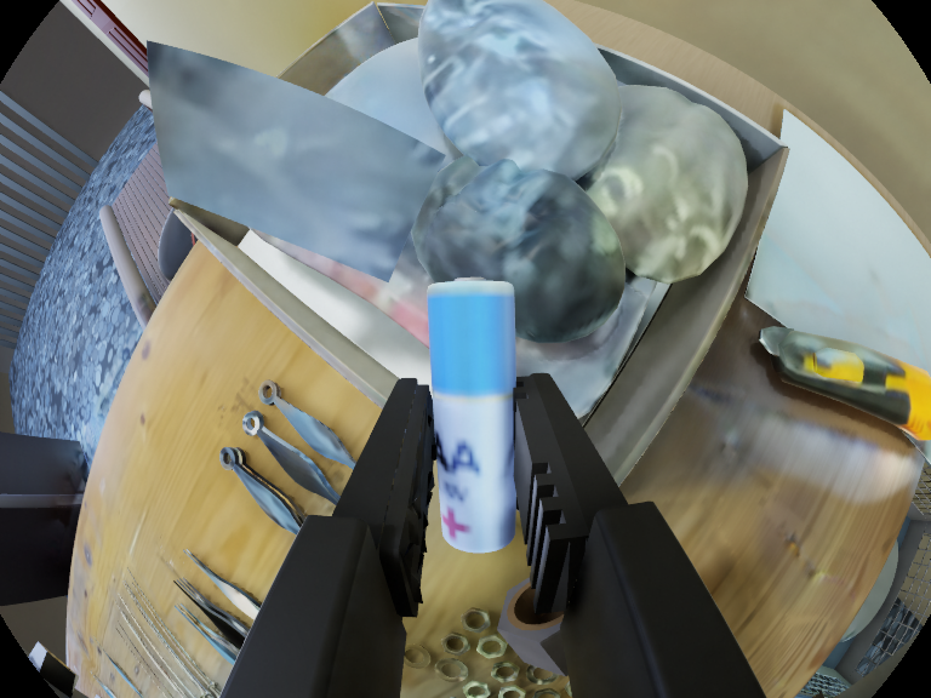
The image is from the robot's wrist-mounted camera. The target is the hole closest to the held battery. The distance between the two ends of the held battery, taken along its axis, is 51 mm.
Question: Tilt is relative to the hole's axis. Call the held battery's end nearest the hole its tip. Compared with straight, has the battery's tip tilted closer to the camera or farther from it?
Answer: Farther from the camera.

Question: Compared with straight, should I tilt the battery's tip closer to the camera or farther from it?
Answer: Closer to the camera.

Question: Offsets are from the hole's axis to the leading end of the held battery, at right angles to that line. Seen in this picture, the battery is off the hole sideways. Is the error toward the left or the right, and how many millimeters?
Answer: Toward the left, 4.8 mm

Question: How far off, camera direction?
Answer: 5.9 mm too close to the camera.

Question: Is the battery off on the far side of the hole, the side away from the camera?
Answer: No

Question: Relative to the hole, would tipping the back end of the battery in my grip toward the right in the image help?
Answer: No
